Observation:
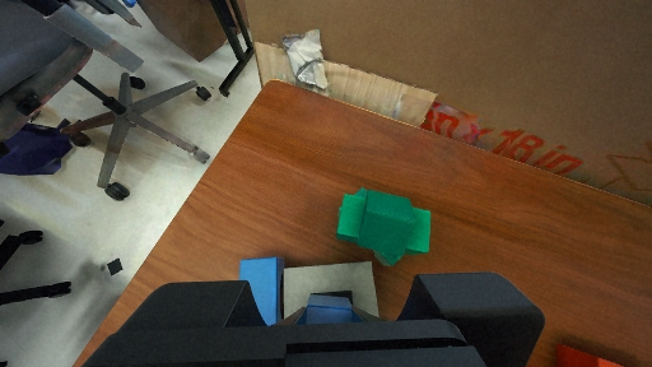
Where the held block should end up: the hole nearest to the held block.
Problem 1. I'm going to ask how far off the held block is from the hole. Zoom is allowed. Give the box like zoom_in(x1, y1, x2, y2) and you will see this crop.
zoom_in(260, 237, 390, 367)
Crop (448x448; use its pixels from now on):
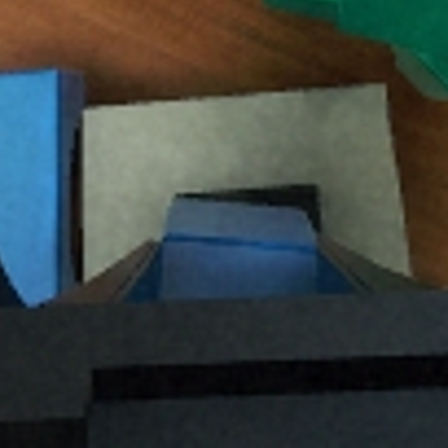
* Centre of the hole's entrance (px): [252, 274]
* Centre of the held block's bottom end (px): [233, 278]
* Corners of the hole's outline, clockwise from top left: [169, 195], [320, 182], [340, 360], [178, 374]
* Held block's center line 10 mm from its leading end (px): [234, 294]
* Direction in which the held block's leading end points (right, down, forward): [-0.01, 0.27, 0.96]
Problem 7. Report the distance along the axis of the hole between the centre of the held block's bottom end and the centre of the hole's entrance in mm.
Hard to tell from nearly end-on: about 0 to 9 mm. A side view would settle it.
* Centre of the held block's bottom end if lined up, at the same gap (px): [252, 278]
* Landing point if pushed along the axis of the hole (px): [233, 274]
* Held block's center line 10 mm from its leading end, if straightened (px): [232, 289]
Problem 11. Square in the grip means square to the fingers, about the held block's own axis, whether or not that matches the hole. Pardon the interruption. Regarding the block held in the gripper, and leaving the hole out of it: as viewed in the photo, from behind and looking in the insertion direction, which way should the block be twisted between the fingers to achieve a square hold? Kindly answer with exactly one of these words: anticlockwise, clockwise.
anticlockwise
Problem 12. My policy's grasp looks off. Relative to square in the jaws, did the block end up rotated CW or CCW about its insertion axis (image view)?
CW
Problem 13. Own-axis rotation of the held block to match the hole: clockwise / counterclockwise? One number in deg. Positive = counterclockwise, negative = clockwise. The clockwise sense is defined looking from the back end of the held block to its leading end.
9.0
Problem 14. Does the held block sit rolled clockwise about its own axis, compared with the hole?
Yes
